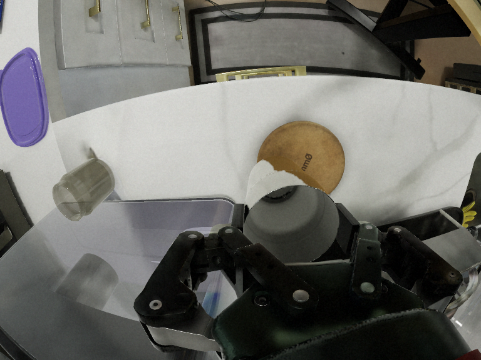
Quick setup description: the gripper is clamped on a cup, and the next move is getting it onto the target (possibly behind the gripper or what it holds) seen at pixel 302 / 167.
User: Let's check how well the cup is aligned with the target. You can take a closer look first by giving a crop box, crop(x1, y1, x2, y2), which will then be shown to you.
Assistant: crop(210, 60, 420, 270)
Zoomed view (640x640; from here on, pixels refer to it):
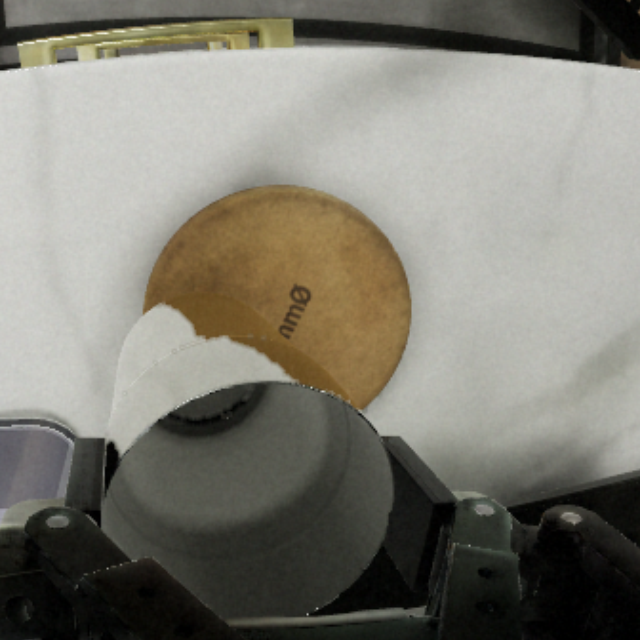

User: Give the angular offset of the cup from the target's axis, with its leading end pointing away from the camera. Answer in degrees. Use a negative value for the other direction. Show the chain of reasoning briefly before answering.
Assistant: If it were straight, the cup would be seen about 26° from end-on
It's seen about 22° from end-on
Its back end leans 26 - 22 = 4° closer to the camera, so its leading end points farther from the camera
=> 4

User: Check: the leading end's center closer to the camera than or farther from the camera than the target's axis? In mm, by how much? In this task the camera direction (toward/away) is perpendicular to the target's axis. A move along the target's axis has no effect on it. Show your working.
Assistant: Leading end at (197, 364), target at (281, 327)
Gap along the axis ≈ 10.2 mm
Pushed straight on, it lands at (196, 351)
Its miss has a component of 6.9 px farther from the camera
Scale that way ≈ 2.53 px/mm
Offset = 6.9 / 2.53 = 2.7 mm
=> farther, 2.7 mm

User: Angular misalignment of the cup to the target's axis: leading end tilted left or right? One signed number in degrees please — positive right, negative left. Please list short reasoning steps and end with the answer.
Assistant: Leading end at (197, 364)
50 mm back along its center line: (219, 427)
If it were straight, that would be at (201, 441)
The difference has a component of 20.8 px right
At about 3.51 px/mm, that's 20.8 / 3.51 = 5.9 mm
Its back end leans asin(5.9 / 50) = 7° that way, so its leading end points left
=> -7

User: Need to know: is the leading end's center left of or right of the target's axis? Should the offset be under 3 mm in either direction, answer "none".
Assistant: left
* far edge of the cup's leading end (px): (210, 423)
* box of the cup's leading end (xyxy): [129, 298, 263, 425]
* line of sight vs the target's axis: 25 deg
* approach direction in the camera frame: [0.11, -0.44, 0.89]
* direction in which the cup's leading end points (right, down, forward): [0.01, -0.36, 0.93]
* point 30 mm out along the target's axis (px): (294, 364)
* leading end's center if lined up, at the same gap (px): (285, 339)
